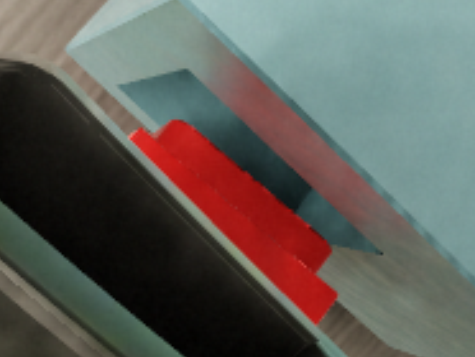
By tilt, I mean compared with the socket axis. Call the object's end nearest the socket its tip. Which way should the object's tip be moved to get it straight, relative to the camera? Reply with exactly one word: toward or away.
toward

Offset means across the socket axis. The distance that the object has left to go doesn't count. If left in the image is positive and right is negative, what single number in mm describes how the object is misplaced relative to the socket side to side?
-2 mm
